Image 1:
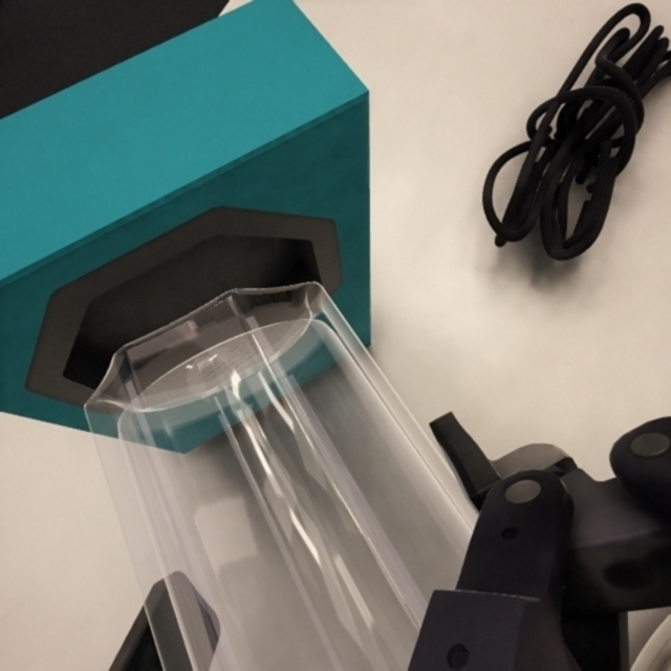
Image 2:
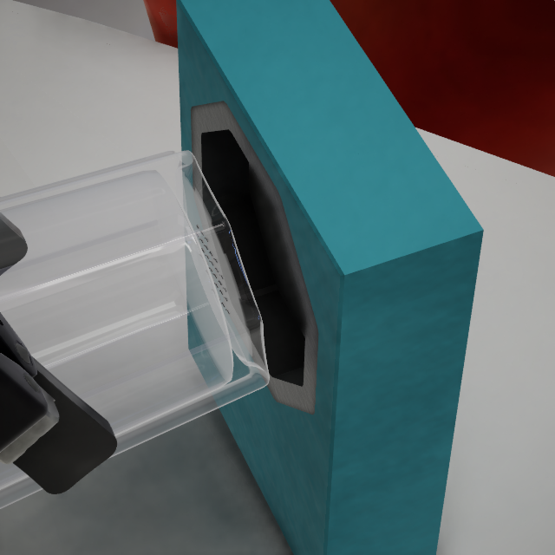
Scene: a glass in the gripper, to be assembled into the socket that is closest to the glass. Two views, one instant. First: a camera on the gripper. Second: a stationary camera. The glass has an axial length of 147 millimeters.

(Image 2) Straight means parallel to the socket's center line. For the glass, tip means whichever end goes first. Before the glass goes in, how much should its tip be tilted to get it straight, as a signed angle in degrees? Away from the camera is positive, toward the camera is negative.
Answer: +4.7°
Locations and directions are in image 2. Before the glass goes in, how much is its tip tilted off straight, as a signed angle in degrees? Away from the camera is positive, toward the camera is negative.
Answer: -4.7°
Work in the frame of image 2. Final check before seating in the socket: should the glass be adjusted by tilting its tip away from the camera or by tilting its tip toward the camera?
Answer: It should be adjusted by tilting its tip 4.7° away from the camera.
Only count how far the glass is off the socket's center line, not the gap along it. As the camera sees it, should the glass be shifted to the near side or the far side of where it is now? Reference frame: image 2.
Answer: the near side
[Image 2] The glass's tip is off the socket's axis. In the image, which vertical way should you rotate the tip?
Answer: Down
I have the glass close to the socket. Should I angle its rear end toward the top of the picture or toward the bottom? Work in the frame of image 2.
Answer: Top
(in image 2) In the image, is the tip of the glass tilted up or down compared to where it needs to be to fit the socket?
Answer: up
